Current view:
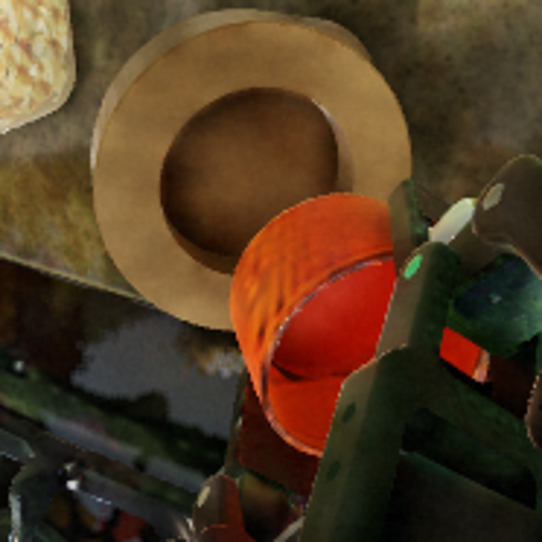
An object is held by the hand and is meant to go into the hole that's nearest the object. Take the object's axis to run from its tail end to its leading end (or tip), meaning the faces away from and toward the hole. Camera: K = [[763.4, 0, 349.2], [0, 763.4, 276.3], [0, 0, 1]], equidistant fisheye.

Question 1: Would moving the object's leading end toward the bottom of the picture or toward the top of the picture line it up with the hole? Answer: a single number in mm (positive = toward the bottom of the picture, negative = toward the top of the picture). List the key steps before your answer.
Leading end at [327, 285], hole at [259, 186]
Gap along the axis ≈ 24.6 mm
Pushed straight in, it lands at [300, 246]
Its miss has a component of 65.6 px toward the bottom of the picture
Scale that way ≈ 3.5 px/mm
Offset = 65.6 / 3.5 = 18.7 mm
Final answer: -18.7

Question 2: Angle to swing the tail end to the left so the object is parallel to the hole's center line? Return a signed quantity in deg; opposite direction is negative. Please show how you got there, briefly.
Leading end at [327, 285]
20 mm back along its center line: [357, 328]
If it were straight, that would be at [354, 323]
The difference has a component of 2.9 px to the right
At about 4.29 px/mm, that's 2.9 / 4.29 = 0.7 mm
Its tail end leans asin(0.7 / 20) = 2° that way, so its leading end points to the left
Final answer: 2

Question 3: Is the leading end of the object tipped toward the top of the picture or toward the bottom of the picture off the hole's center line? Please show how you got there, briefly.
Leading end at [327, 285]
20 mm back along its center line: [357, 328]
If it were straight, that would be at [354, 323]
The difference has a component of 5.8 px toward the bottom of the picture
At about 3.88 px/mm, that's 5.8 / 3.88 = 1.5 mm
Its tail end leans asin(1.5 / 20) = 4° that way, so its leading end points toward the top of the picture
Final answer: Up

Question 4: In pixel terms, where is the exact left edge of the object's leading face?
[228, 302]

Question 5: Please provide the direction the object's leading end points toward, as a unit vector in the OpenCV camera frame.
[-0.36, -0.48, 0.80]

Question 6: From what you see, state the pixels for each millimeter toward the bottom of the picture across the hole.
3.6

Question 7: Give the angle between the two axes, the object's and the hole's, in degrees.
5 degrees
